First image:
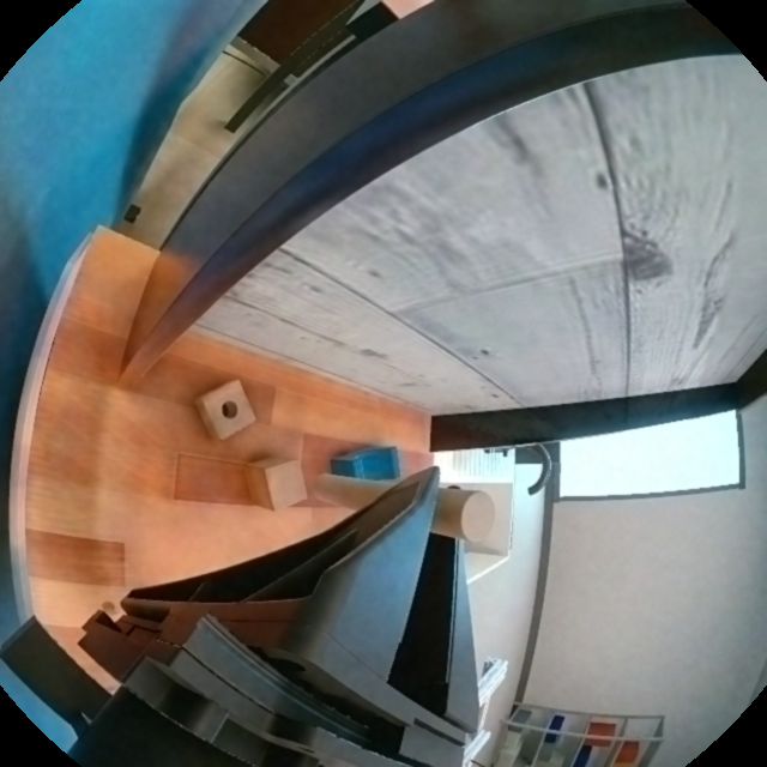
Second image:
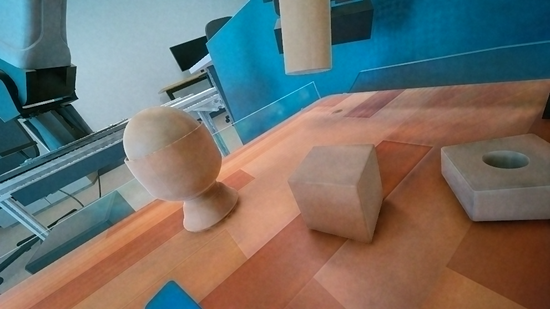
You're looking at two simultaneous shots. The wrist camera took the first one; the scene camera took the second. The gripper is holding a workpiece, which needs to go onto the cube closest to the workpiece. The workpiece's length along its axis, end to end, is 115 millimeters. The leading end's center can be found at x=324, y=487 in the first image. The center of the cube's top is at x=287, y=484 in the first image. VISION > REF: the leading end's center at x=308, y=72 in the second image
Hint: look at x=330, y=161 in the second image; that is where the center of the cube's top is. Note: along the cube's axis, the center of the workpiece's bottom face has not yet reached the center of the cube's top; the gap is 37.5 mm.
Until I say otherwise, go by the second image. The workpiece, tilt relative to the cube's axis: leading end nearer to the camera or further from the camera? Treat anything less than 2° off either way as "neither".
nearer
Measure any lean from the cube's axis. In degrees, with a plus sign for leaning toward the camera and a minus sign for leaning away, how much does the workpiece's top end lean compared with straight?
-12°
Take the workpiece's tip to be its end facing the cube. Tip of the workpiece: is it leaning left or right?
Left.
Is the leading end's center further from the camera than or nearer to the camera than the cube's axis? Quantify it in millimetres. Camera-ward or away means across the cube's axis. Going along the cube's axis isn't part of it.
nearer, 2.0 mm
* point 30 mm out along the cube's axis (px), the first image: x=315, y=489
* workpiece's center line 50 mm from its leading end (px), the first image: x=368, y=495
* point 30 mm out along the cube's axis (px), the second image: x=309, y=94
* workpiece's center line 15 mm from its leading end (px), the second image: x=305, y=21
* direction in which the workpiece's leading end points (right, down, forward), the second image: [0.10, 0.95, 0.29]
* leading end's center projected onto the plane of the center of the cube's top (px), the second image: x=334, y=163
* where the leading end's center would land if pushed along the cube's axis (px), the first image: x=287, y=480
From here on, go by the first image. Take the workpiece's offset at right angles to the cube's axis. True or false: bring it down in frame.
True
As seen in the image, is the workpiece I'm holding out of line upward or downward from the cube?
upward
